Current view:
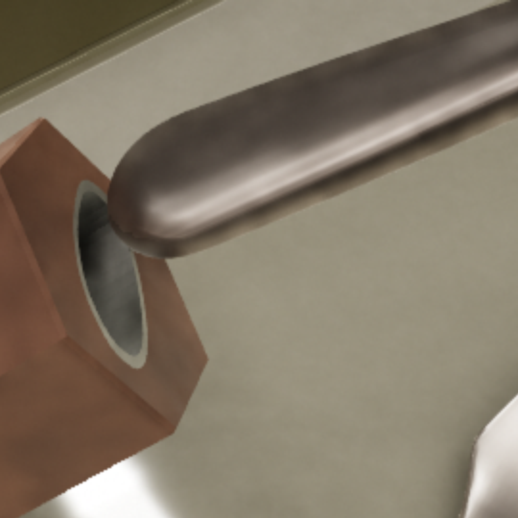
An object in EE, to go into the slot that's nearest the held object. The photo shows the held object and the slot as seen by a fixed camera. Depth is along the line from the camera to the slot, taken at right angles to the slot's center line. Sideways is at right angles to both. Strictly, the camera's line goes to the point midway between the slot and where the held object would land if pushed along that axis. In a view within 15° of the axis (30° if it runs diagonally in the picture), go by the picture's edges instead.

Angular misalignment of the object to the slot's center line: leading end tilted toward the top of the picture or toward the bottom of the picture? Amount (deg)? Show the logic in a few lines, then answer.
Leading end at (108, 214)
30 mm back along its center line: (397, 97)
If it were straight, that would be at (370, 50)
The difference has a component of 54.6 px toward the bottom of the picture
At about 10.78 px/mm, that's 54.6 / 10.78 = 5.1 mm
Its rear end leans asin(5.1 / 30) = 10° that way, so its leading end points toward the top of the picture
Final answer: 10° up

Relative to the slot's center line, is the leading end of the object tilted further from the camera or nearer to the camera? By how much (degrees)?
5° nearer

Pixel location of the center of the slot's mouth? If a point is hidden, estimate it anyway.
(109, 269)

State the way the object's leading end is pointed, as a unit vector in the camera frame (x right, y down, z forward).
[-0.86, 0.29, 0.42]

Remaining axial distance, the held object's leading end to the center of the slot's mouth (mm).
2.7 mm

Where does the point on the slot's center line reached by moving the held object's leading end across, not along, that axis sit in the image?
(131, 256)

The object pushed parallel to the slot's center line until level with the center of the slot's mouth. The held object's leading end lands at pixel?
(86, 227)
